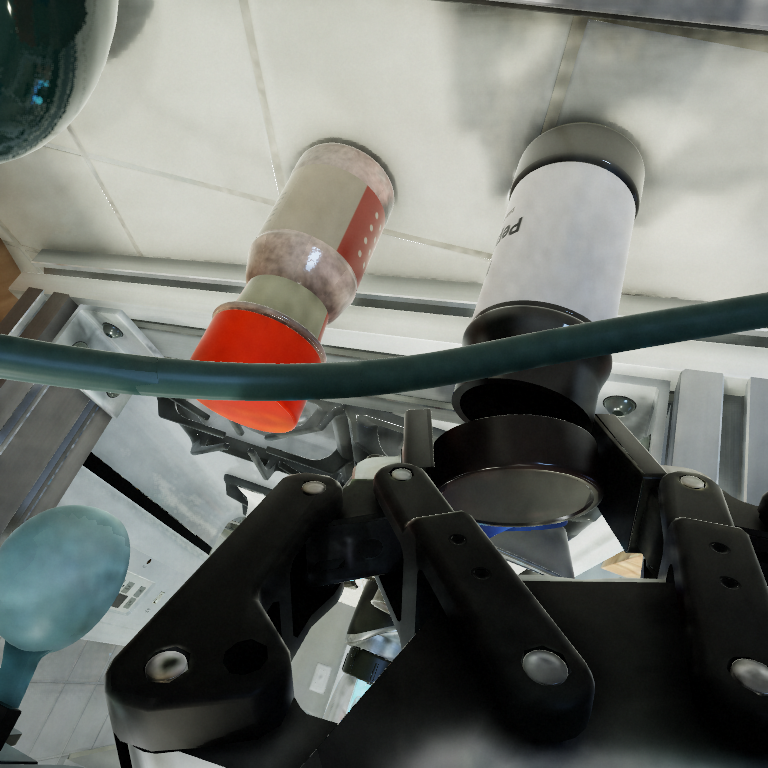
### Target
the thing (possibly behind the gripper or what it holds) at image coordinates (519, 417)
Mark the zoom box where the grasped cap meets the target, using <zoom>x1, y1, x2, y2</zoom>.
<zoom>380, 340, 690, 650</zoom>
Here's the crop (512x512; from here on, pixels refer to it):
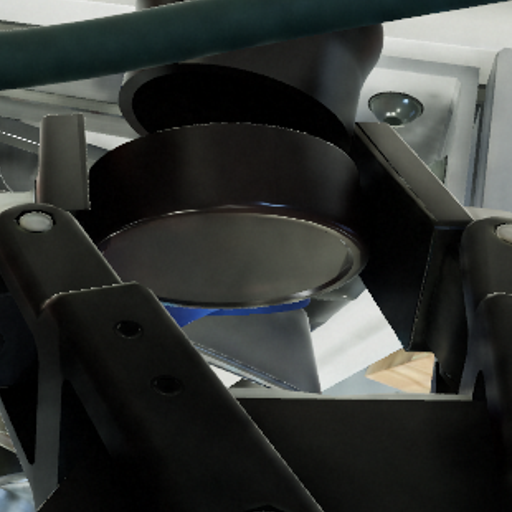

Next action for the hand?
Swing the grasped cap's back end 15.1° to the left and 2.7° away from the viewer, pivoting on its leading end. Then push it straight on.
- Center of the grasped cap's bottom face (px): [217, 187]
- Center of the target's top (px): [229, 127]
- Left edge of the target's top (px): [116, 100]
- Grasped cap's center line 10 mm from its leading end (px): [221, 243]
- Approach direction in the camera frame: [0.31, -0.84, 0.44]
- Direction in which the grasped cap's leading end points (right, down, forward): [0.06, -0.85, 0.53]
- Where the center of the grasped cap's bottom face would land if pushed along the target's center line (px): [231, 127]
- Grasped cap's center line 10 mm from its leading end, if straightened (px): [204, 241]
